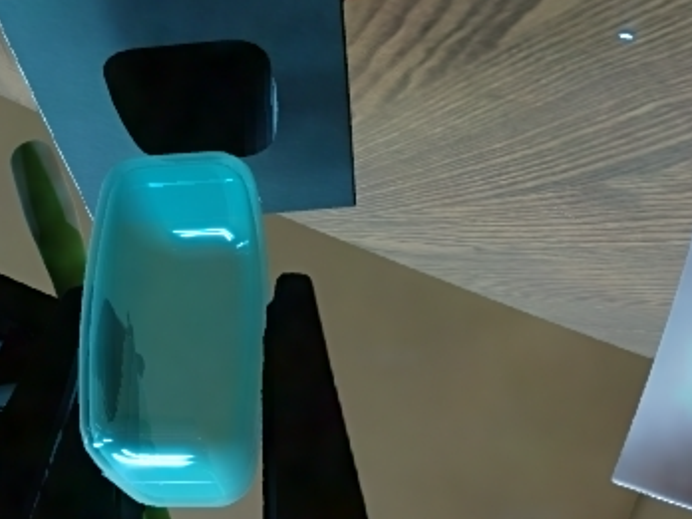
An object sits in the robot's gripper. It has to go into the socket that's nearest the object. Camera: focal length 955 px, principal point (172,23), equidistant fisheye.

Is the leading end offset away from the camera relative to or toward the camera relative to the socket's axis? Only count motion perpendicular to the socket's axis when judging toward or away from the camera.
Away

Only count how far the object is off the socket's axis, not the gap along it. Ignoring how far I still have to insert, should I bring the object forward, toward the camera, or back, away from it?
I should bring it forward.

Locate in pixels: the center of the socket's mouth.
(196,106)

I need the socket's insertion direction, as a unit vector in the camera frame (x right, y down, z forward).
[0.04, -0.74, 0.67]

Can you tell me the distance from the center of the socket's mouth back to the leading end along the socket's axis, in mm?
11

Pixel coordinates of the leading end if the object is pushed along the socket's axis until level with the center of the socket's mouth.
(192,124)

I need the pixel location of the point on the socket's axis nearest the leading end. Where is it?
(194,178)

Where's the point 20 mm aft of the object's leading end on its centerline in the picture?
(182,348)

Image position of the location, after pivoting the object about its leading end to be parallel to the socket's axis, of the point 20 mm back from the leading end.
(185,350)

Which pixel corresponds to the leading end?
(190,195)

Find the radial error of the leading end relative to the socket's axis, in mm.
4

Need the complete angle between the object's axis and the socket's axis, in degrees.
1.4
